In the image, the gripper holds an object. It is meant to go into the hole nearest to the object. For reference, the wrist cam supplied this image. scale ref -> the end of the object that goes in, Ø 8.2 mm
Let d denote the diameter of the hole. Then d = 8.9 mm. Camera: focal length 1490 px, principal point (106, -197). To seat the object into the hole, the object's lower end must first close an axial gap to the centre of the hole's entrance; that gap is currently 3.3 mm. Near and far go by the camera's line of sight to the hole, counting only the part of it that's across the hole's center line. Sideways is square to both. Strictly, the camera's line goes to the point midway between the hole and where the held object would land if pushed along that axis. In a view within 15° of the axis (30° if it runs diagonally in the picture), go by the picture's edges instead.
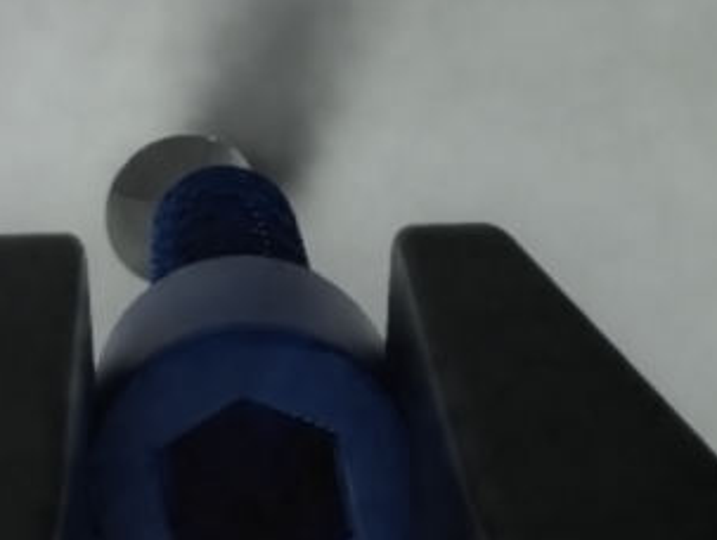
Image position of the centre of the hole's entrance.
(184, 212)
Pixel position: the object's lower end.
(224, 234)
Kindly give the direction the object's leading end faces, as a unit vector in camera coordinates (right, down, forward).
[0.04, -0.05, 1.00]
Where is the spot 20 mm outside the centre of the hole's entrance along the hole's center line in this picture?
(259, 375)
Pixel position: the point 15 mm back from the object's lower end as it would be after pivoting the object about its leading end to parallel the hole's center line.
(287, 357)
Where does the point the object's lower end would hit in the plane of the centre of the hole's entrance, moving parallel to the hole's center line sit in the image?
(213, 212)
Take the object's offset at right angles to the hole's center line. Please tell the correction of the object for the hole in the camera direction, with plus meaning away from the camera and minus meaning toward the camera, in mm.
-1 mm
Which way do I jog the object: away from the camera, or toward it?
toward
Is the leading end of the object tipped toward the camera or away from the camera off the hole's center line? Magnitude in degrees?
6 degrees away
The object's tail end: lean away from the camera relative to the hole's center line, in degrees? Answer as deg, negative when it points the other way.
-6
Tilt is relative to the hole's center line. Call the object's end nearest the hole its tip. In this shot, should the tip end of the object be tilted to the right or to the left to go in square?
It should be tilted to the left.
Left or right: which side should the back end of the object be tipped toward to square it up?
Right
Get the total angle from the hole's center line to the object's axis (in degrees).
9
